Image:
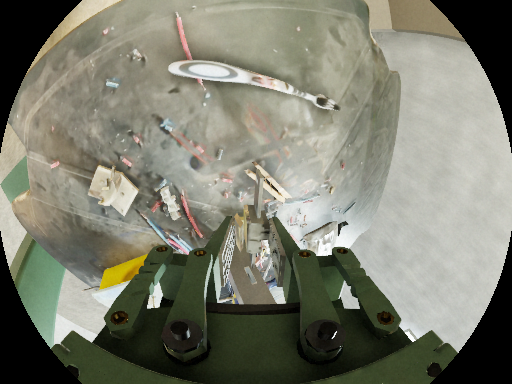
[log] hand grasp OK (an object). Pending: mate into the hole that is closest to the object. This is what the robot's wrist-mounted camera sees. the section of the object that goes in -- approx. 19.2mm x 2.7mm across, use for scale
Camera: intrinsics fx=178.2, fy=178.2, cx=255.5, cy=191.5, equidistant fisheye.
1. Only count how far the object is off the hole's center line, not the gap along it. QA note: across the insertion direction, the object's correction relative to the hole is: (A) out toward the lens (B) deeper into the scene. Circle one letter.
A

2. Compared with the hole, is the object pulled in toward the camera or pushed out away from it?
Pushed out

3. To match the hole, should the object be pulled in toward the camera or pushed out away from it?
Pulled in

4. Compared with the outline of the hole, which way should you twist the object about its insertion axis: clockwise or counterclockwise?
Twist it counterclockwise.

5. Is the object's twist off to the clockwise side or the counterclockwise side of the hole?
clockwise

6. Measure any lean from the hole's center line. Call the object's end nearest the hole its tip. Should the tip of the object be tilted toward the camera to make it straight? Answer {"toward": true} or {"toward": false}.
{"toward": false}

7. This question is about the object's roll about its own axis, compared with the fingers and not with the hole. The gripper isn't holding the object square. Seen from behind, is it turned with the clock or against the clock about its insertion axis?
It's turned against the clock.

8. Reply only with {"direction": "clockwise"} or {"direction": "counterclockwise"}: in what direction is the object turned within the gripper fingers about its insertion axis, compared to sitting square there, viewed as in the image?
{"direction": "counterclockwise"}

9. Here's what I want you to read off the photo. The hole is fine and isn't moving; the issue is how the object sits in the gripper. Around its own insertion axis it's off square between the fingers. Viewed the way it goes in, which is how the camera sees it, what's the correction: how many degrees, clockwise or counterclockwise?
9 degrees clockwise
